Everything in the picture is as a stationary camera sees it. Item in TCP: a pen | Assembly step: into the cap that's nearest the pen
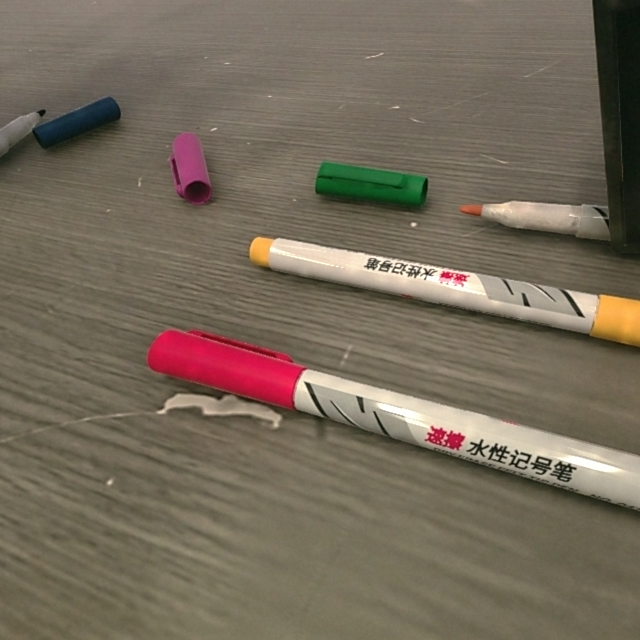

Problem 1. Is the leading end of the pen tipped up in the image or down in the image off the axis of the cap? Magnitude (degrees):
2.6 degrees down

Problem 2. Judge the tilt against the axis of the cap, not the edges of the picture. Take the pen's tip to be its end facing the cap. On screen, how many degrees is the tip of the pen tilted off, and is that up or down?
2.6°, down

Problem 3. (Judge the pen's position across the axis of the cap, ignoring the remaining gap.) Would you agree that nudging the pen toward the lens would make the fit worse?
Yes

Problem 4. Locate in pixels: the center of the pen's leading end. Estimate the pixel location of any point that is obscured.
x=459, y=208

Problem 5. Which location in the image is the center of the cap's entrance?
x=424, y=192

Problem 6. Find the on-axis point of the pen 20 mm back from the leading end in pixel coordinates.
x=523, y=215

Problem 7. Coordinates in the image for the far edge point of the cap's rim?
x=427, y=192

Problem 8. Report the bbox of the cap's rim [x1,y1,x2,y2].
[420, 179, 428, 205]

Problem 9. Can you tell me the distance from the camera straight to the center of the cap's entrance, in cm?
19.2 cm

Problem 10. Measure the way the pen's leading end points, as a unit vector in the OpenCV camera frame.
[-0.93, -0.17, 0.32]

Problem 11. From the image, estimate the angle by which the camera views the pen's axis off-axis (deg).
84.4

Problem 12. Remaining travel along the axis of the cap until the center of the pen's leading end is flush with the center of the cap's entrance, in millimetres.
14 mm

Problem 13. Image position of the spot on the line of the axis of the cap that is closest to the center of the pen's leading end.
x=464, y=197

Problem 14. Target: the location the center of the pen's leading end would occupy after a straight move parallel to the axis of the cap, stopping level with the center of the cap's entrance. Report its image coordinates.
x=418, y=202
